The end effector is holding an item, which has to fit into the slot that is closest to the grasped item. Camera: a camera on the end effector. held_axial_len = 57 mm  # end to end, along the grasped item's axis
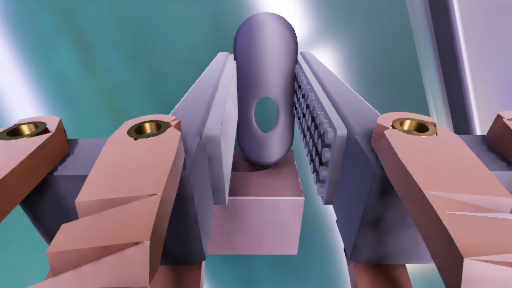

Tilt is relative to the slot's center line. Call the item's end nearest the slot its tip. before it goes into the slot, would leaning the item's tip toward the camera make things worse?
yes
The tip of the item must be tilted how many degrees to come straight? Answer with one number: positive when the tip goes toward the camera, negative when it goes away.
-11°
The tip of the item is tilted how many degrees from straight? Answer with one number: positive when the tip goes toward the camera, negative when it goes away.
+11°
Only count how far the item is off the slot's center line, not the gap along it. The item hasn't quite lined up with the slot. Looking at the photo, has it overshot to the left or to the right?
It has overshot to the right.
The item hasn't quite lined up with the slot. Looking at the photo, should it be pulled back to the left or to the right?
It should be pulled back to the left.
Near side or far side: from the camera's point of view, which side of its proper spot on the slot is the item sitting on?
Near side
